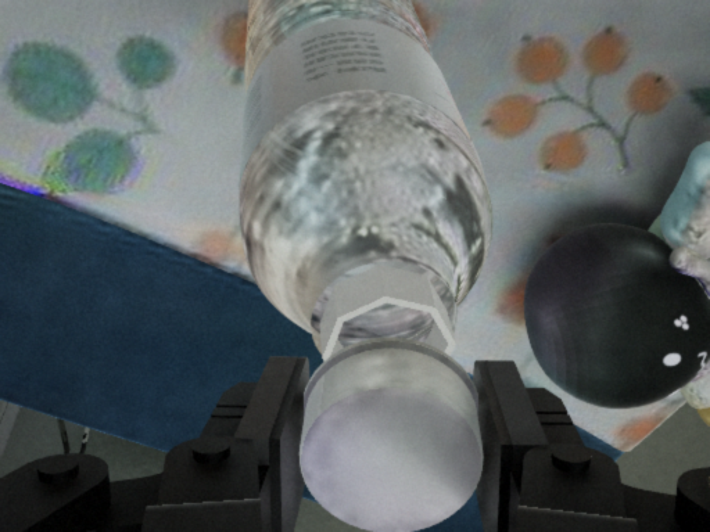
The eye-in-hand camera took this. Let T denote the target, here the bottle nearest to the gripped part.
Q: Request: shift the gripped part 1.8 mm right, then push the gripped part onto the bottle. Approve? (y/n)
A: No. Tilt the gripped part's back end 6 degrees right and 10 degrees away from the camera, pivoting on its leading end. Then make that move, and guide it straight on.
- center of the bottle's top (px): (389, 350)
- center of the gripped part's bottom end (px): (390, 414)
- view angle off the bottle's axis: 40 degrees
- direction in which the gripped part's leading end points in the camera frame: [0.04, -0.42, 0.90]
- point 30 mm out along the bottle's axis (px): (410, 467)
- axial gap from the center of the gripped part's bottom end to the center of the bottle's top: 17.4 mm
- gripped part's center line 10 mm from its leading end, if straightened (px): (397, 456)
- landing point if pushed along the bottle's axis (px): (380, 351)
